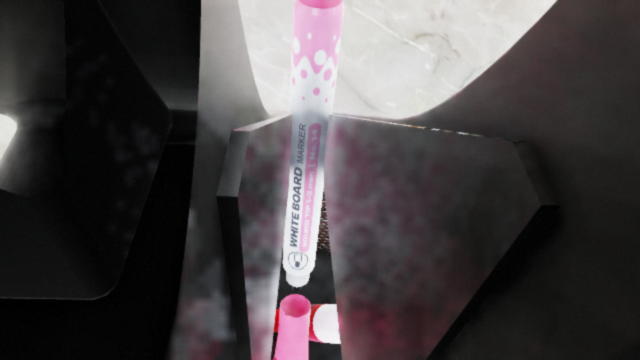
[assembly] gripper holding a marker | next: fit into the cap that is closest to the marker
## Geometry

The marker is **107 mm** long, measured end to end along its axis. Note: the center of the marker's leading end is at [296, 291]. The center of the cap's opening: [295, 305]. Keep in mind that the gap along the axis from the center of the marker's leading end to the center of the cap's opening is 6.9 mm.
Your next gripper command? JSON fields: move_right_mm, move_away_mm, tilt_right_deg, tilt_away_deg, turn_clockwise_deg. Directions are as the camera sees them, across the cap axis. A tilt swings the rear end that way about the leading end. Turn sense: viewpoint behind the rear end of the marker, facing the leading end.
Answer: {"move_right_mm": 0.1, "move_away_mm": -0.1, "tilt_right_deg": 0, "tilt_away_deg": 9, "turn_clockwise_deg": 0}
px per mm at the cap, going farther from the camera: 2.3
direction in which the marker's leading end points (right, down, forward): [-0.08, 0.73, 0.68]
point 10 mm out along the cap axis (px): [297, 284]
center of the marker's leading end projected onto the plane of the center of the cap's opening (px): [295, 305]
